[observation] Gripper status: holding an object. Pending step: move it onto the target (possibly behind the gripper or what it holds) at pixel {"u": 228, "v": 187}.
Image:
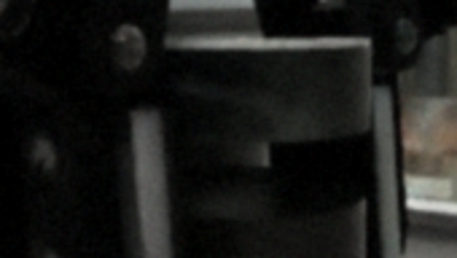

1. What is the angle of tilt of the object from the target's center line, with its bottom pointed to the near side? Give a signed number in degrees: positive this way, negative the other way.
0
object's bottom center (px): [230, 124]
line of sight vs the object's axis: 83°
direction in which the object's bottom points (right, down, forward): [0.01, 1.00, 0.08]
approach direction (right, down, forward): [0.01, 1.00, 0.08]
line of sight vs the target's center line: 79°
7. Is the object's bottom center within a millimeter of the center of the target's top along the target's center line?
no
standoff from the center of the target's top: 9.7 mm
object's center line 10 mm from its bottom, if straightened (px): [230, 58]
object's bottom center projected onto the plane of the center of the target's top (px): [229, 186]
